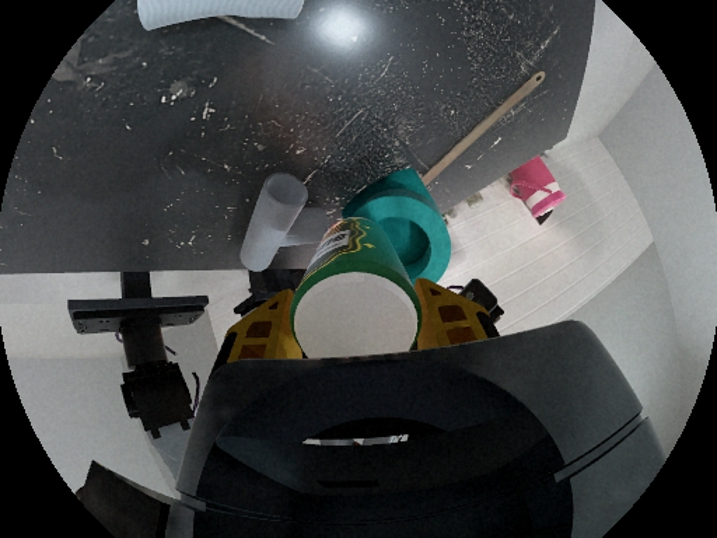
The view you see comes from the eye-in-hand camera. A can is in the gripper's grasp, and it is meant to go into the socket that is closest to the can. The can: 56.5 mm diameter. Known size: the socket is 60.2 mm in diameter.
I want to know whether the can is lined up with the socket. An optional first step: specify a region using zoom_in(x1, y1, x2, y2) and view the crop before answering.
zoom_in(260, 160, 520, 420)
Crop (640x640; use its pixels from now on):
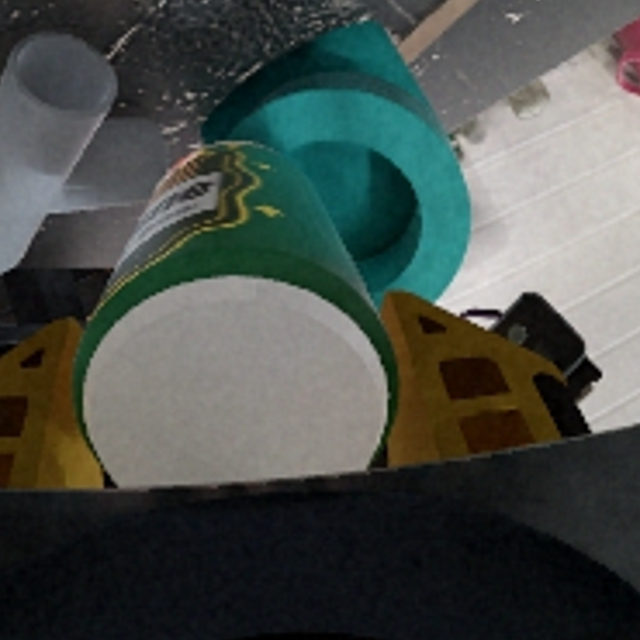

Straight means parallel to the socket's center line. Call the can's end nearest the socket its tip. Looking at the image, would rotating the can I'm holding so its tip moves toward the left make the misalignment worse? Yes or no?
Yes

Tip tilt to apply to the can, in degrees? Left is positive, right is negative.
-10.3°

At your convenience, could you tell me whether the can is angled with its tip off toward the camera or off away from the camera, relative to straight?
Away

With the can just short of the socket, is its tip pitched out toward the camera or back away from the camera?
Back away from the camera

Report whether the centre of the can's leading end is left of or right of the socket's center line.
left

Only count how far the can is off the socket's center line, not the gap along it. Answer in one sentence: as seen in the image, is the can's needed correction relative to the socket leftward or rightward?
Its needed correction is rightward.

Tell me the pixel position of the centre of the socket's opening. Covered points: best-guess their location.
[334, 224]

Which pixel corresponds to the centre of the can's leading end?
[235, 217]

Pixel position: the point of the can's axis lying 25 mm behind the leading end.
[235, 240]

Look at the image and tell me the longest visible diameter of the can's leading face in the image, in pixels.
154

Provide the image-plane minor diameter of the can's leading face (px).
146

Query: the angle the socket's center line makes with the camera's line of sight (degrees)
23.1

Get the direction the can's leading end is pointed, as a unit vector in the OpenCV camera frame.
[-0.01, -0.36, 0.93]

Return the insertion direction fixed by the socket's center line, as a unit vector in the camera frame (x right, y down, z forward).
[0.22, -0.45, 0.87]

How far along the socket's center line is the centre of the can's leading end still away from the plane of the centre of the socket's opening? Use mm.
Hard to tell at this size: roughly 1 to 23 mm. A closer look would settle it.

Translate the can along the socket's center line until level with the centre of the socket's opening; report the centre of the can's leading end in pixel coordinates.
[240, 209]
